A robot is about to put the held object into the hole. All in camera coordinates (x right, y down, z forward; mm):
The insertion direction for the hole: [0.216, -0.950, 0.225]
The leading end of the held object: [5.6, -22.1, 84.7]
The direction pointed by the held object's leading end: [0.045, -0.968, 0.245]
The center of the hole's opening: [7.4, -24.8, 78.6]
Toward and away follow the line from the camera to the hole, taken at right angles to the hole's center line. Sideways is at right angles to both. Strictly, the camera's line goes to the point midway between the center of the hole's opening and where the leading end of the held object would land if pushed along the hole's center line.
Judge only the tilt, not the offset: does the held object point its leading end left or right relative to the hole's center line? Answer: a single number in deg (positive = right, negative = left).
-10
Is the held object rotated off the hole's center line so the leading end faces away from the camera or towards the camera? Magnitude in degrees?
Away, 1°
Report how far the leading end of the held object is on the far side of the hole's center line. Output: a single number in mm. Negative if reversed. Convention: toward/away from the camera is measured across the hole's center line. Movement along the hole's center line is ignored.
6.7
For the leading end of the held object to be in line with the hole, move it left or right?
Right
